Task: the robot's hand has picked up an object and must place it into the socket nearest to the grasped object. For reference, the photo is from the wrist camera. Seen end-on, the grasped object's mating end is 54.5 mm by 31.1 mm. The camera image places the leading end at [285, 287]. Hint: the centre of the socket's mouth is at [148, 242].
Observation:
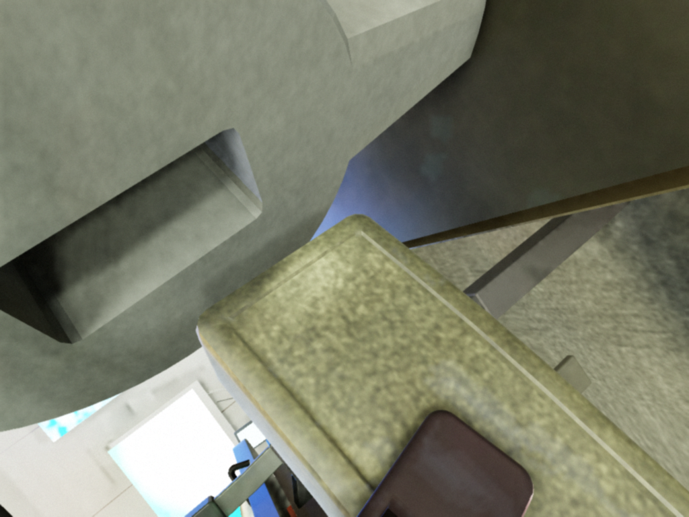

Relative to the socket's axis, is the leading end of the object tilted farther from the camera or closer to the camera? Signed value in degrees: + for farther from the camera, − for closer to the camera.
+4
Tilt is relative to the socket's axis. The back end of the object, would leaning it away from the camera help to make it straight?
Yes
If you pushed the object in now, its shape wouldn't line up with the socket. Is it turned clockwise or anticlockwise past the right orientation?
It's turned clockwise past it.
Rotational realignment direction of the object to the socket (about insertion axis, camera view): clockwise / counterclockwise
counterclockwise
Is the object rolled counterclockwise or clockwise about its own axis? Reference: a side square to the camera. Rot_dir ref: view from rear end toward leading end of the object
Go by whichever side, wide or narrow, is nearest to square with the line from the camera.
Clockwise
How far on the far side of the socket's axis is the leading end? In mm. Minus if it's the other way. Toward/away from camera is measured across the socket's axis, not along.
+28.0
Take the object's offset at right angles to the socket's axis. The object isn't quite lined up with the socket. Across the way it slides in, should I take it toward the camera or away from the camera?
toward
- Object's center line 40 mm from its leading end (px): [389, 399]
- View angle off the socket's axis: 52°
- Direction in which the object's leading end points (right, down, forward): [-0.65, -0.62, 0.43]
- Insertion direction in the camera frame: [-0.66, -0.66, 0.37]
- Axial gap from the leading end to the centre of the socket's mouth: 17.1 mm
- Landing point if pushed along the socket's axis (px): [248, 246]
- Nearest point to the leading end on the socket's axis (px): [189, 295]
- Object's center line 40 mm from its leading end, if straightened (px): [388, 402]
